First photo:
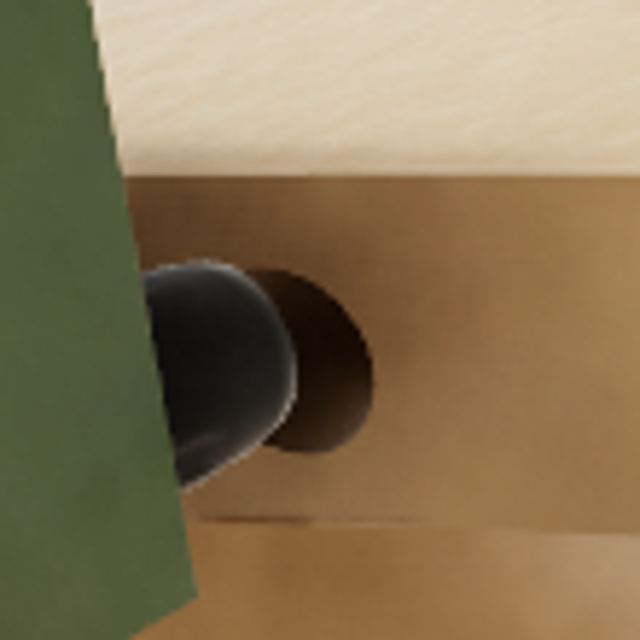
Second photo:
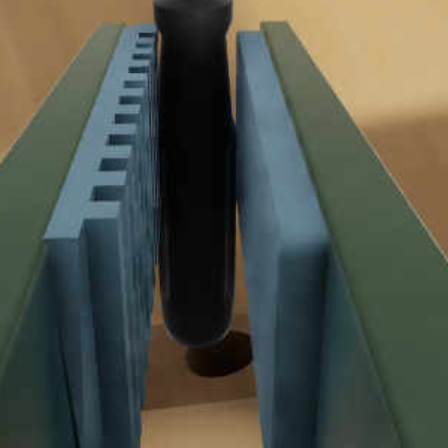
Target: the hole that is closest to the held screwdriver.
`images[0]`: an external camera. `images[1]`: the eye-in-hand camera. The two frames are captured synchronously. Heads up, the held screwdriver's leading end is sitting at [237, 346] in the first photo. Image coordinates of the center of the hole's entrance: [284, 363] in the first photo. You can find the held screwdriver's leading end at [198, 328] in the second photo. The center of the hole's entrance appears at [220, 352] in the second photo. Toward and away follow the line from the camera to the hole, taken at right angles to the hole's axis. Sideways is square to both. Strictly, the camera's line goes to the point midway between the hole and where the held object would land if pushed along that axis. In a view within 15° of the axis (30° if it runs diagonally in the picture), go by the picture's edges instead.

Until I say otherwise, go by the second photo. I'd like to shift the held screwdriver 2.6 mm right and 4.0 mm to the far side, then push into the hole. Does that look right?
No. Tilt the held screwdriver's back end 8° left and 10° to the far side, pivoting on its leading end. Then make that move, and slide it straight in.
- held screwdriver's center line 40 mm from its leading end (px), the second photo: [193, 62]
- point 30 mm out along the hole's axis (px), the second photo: [185, 166]
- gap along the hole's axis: 7.3 mm
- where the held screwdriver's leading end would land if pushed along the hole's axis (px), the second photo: [207, 373]
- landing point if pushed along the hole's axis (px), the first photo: [296, 287]
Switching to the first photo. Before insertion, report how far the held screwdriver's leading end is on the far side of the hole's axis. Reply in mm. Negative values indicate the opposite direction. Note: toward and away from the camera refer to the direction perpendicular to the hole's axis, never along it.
-4.2
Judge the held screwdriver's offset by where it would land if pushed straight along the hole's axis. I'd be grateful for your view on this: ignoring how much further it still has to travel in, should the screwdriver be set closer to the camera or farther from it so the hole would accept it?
farther
